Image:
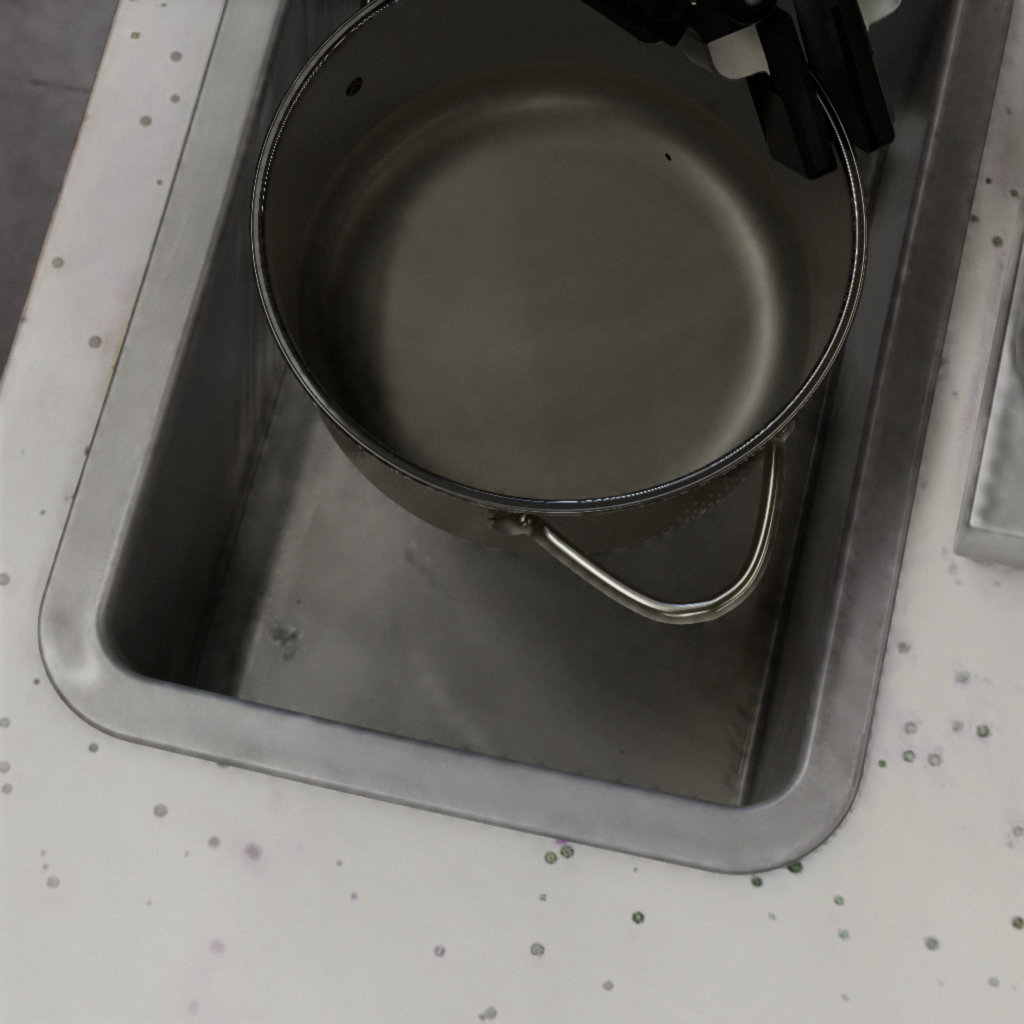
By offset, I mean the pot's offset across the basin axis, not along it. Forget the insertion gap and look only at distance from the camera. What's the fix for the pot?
Move it away from the camera.

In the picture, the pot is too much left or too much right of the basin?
Too much right

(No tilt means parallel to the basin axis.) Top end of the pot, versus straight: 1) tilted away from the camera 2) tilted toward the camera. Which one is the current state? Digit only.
2

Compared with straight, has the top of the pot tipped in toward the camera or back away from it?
It has tipped 4 degrees in toward the camera.

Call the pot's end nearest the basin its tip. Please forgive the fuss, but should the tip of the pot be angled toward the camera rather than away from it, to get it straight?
Yes
